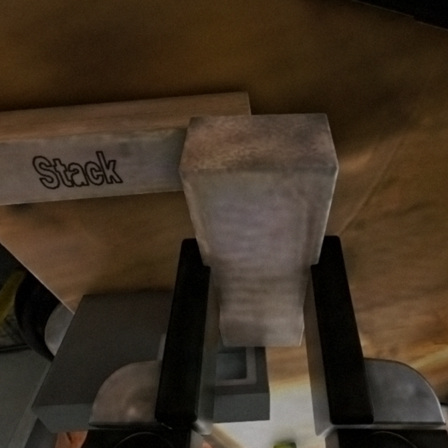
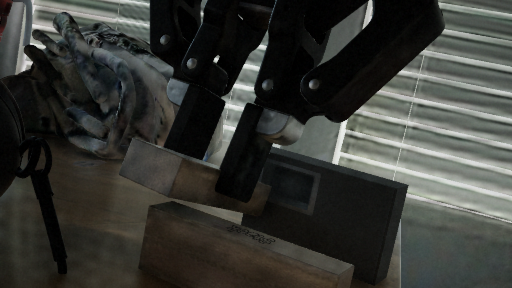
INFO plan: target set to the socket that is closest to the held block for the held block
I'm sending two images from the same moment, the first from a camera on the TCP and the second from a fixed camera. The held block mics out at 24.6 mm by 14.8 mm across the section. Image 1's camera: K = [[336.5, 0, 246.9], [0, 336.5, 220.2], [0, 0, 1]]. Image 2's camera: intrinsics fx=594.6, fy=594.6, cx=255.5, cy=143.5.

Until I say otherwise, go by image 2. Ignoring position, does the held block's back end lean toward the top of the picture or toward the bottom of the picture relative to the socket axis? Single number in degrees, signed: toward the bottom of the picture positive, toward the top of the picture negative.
-12
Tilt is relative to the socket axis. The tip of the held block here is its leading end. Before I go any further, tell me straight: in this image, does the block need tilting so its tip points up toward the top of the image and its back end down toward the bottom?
Yes
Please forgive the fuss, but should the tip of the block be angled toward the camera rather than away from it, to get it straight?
Yes
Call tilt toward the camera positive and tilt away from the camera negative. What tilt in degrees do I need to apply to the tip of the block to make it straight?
+7°
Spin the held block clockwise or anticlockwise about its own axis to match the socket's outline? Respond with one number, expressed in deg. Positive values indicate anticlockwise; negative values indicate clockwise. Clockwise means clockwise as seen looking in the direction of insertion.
4
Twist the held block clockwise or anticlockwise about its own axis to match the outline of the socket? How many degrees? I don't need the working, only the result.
anticlockwise, 4°
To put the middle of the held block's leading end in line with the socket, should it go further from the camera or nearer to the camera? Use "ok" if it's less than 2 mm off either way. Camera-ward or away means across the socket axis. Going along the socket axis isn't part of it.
nearer
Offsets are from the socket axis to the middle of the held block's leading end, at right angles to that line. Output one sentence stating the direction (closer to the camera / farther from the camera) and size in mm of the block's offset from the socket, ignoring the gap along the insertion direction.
The block is 20 mm farther from the camera.
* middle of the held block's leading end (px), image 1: (261, 325)
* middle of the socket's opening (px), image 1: (205, 356)
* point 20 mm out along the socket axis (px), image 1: (198, 316)
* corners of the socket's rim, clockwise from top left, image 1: (169, 337), (245, 333), (247, 378), (161, 383)
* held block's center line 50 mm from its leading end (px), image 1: (259, 232)
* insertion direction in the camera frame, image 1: [0.04, 0.81, 0.59]
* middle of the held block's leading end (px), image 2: (244, 192)
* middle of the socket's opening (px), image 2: (285, 185)
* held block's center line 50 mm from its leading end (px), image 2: (187, 176)
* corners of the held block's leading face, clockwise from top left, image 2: (229, 169), (272, 186), (260, 217), (217, 198)
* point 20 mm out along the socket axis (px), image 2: (264, 189)
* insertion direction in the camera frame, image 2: [0.50, -0.03, 0.86]
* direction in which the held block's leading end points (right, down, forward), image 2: [0.43, 0.20, 0.88]
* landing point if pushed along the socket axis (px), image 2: (248, 192)
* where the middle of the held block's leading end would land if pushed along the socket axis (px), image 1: (261, 330)
